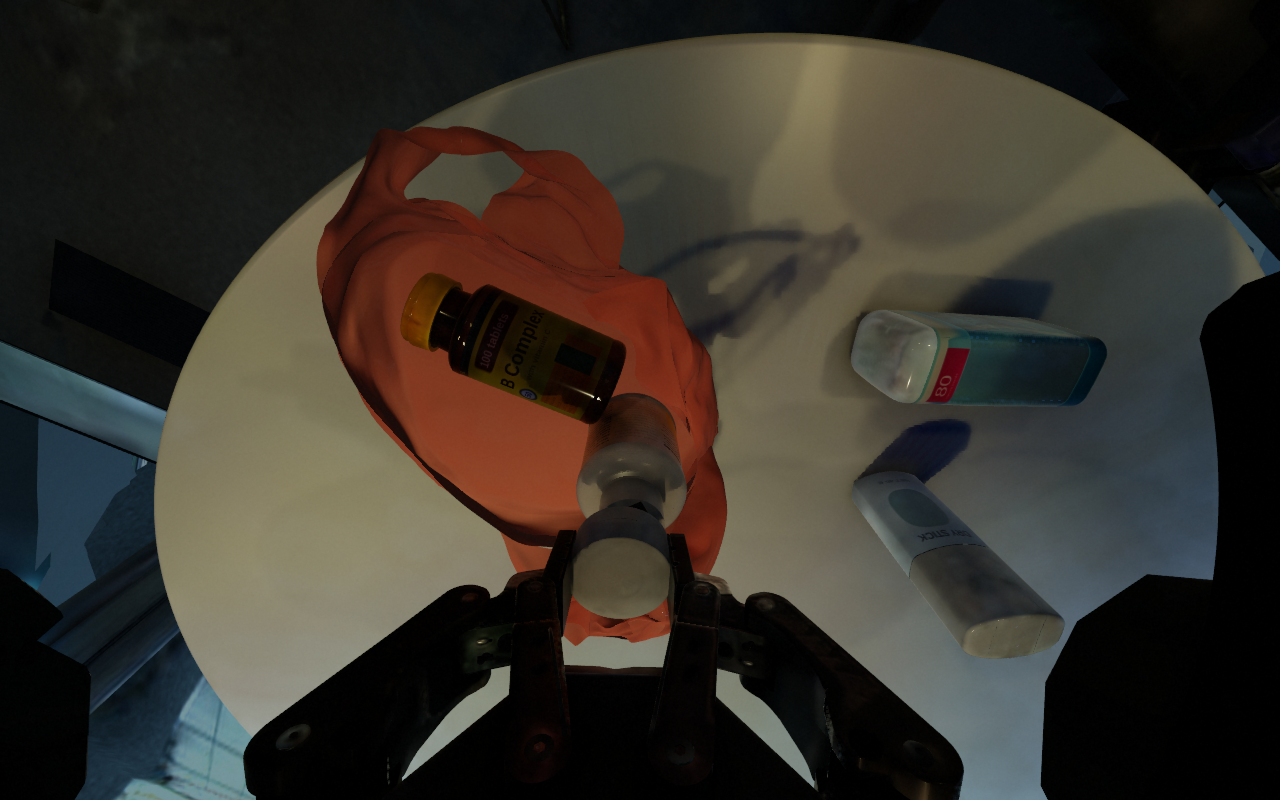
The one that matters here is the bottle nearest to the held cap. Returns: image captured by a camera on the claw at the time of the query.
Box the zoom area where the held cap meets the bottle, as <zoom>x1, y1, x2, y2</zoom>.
<zoom>520, 410, 720, 610</zoom>
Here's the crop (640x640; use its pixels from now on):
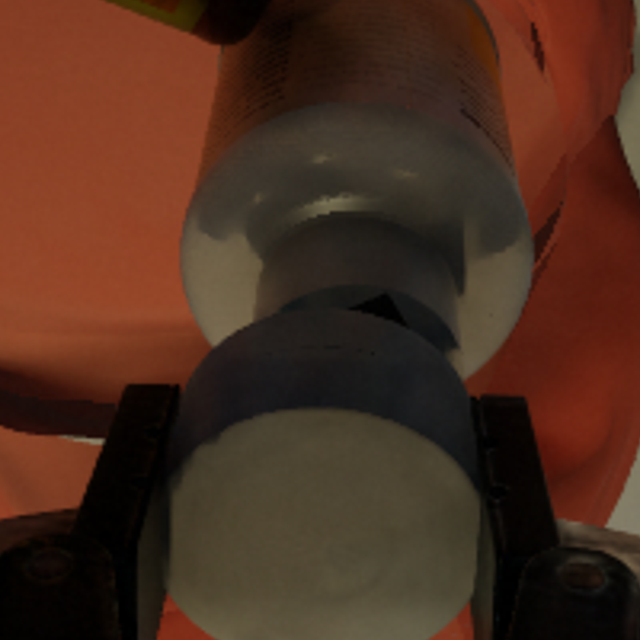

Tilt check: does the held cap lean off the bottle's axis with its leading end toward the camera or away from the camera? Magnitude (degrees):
away, 2°

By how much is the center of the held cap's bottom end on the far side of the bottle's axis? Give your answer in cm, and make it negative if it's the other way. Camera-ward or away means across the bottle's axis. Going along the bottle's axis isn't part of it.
-0.76

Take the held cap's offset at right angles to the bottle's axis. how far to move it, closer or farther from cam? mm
farther, 7.6 mm

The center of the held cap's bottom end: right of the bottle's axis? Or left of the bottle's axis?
left

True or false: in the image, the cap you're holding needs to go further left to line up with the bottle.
False

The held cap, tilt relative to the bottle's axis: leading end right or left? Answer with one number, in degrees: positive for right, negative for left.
1

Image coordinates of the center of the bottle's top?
(355, 373)

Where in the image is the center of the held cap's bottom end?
(326, 432)

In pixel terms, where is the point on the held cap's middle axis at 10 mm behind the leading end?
(323, 489)

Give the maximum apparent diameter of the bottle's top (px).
217 px

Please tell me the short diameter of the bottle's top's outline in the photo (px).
169 px

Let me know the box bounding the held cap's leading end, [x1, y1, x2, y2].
[177, 309, 474, 547]

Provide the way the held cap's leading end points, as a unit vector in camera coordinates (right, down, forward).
[0.00, -0.37, 0.93]

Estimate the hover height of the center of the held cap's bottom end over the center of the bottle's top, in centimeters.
2.03 cm

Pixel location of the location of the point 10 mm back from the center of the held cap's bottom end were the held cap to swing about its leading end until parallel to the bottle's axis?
(324, 491)

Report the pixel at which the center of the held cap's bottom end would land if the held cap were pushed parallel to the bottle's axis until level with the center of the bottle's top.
(329, 330)
